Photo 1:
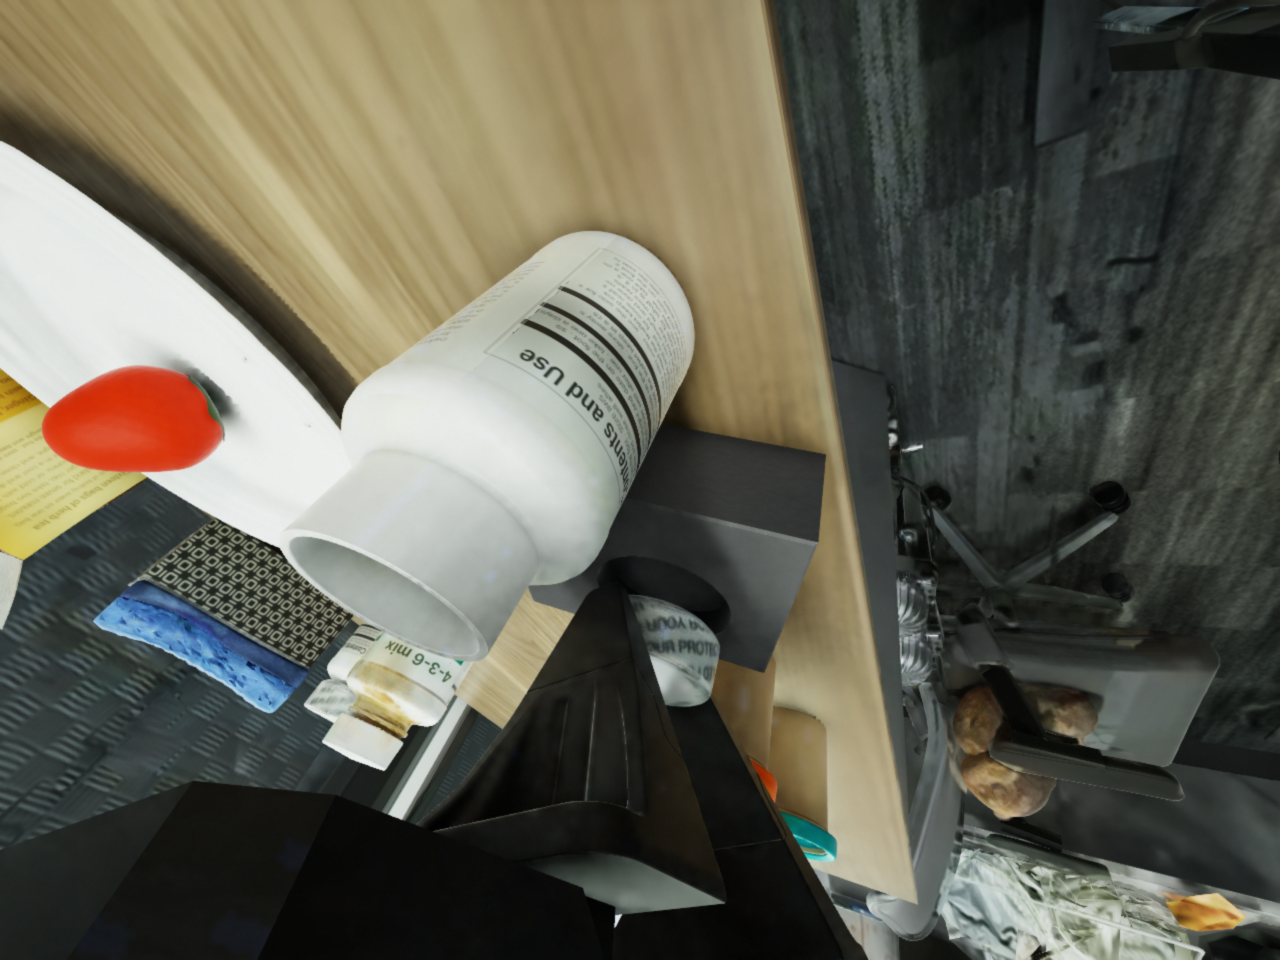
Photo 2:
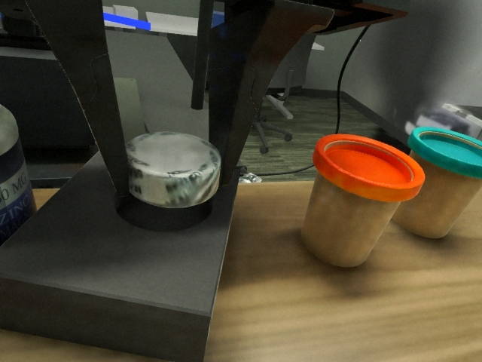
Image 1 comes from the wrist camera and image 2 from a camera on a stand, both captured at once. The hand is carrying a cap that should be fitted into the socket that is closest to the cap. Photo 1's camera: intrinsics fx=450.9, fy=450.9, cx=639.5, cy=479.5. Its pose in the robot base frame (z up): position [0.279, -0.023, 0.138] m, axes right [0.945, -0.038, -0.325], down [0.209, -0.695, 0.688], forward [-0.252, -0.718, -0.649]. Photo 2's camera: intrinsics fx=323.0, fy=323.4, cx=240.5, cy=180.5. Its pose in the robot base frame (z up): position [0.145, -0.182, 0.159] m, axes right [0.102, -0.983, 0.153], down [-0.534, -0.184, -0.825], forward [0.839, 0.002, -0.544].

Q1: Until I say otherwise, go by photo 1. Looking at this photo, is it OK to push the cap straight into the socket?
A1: No. Swing the cap's tail end 2° left, pivoting on its leading end. Shift the cap 2.5 mm towards the camera. Then slide it straight in.
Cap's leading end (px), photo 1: (656, 626)
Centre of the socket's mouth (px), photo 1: (661, 599)
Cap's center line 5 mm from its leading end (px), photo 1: (652, 641)
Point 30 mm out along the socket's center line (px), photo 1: (628, 695)
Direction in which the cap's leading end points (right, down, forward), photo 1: [0.29, -0.70, 0.65]
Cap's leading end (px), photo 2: (172, 183)
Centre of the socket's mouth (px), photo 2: (165, 197)
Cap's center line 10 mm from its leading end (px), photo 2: (174, 163)
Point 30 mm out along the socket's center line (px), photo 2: (167, 137)
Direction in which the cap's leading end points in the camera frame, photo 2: [-0.16, 0.84, 0.51]
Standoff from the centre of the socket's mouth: 7.6 mm
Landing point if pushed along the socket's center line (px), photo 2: (172, 198)
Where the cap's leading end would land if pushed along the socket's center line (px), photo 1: (663, 604)
